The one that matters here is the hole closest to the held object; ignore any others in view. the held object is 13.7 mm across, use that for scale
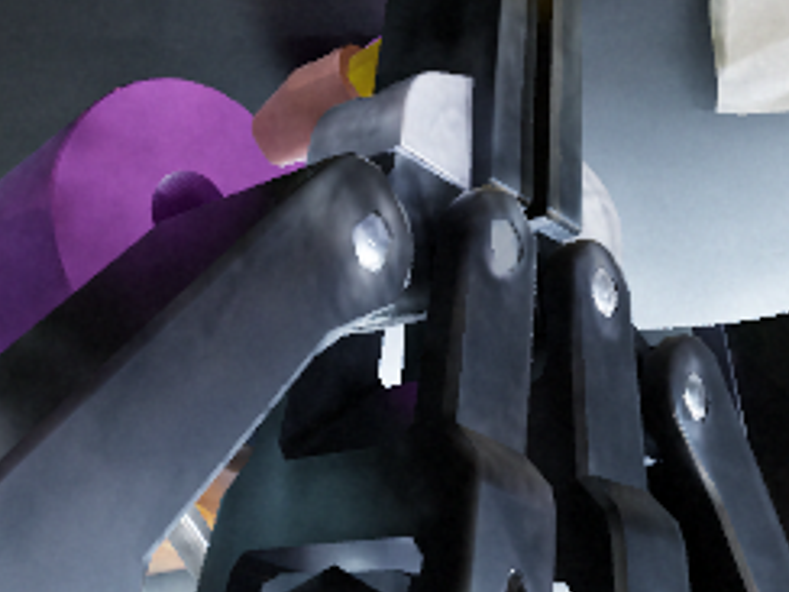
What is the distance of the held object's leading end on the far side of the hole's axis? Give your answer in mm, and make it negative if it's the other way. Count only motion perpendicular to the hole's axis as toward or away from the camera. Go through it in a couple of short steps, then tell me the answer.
Leading end at (263, 144), hole at (191, 213)
Gap along the axis ≈ 23.2 mm
Pushed straight in, it lands at (180, 200)
Its miss has a component of 2.3 px toward the camera
Scale that way ≈ 5.13 px/mm
Offset = 2.3 / 5.13 = 0.4 mm
So: -0.4
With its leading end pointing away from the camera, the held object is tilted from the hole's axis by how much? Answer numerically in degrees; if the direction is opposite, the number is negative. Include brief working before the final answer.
Leading end at (263, 144)
20 mm back along its center line: (354, 85)
If it were straight, that would be at (344, 89)
The difference has a component of 11.2 px away from the camera
At about 4.61 px/mm, that's 11.2 / 4.61 = 2.4 mm
Its rear end leans asin(2.4 / 20) = 7° that way, so its leading end points toward the camera
So: -7
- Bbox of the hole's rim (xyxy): [151, 170, 228, 259]
